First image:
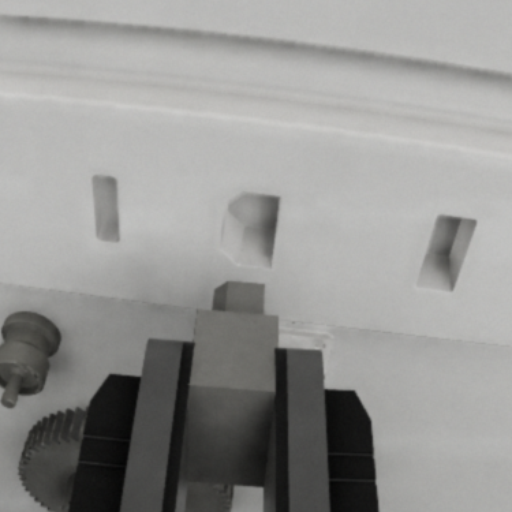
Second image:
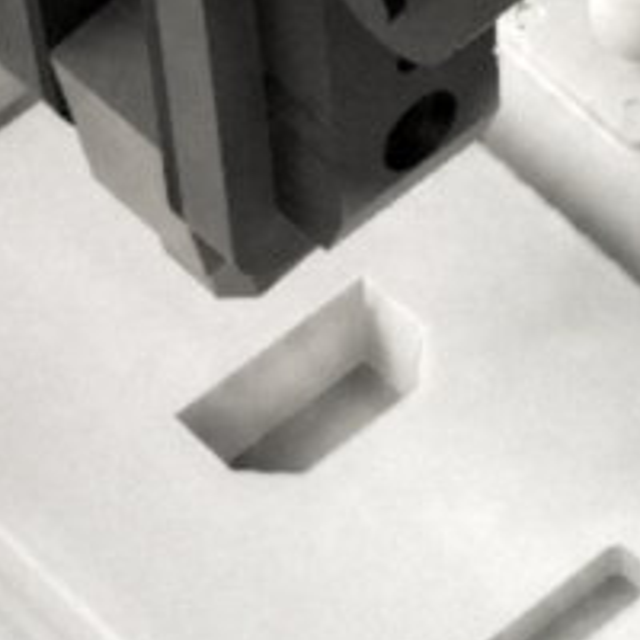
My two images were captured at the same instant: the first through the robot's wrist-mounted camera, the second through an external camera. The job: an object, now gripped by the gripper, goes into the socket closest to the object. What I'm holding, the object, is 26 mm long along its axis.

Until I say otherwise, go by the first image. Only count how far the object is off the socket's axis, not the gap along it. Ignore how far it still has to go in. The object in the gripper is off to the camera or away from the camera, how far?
To the camera, 1.8 mm.

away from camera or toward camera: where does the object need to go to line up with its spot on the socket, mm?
away from camera, 1.8 mm

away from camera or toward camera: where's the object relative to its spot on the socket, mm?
toward camera, 1.8 mm

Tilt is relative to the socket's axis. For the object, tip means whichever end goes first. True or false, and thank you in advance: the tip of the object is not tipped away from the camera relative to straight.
False

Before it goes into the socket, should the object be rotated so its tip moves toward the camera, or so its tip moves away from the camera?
It should be rotated so its tip moves toward the camera.

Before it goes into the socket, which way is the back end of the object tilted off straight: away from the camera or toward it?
The back end is tilted 9° toward the camera.

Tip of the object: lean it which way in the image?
Right
